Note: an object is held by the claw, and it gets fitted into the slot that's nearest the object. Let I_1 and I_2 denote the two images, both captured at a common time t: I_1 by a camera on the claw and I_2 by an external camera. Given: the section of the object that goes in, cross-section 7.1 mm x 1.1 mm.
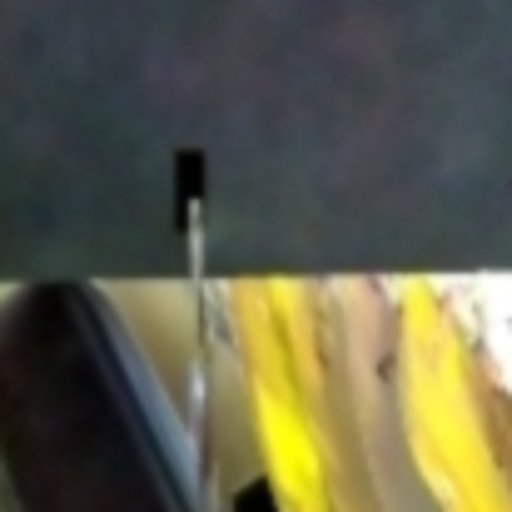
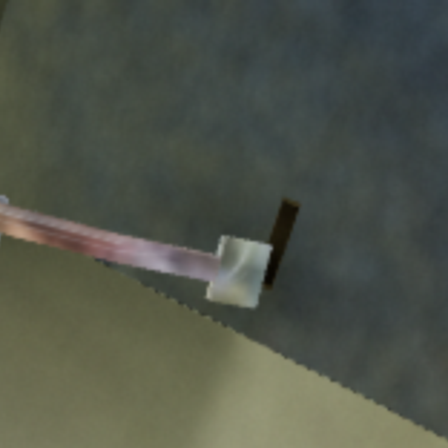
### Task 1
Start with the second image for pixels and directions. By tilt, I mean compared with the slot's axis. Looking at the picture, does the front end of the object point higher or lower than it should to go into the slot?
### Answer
higher
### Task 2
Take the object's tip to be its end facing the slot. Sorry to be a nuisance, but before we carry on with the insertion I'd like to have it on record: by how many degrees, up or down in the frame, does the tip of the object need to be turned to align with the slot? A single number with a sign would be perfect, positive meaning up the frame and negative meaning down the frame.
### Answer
-4°
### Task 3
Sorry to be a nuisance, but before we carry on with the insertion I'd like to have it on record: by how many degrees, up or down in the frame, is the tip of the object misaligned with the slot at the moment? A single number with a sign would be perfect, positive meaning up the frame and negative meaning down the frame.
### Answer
+4°
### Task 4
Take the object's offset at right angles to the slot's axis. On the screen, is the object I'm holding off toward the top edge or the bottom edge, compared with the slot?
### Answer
bottom
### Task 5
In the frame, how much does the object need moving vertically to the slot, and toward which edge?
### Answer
3.9 mm, toward the top edge
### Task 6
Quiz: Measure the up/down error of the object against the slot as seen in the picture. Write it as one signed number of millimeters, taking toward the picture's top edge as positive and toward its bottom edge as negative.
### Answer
-3.9 mm
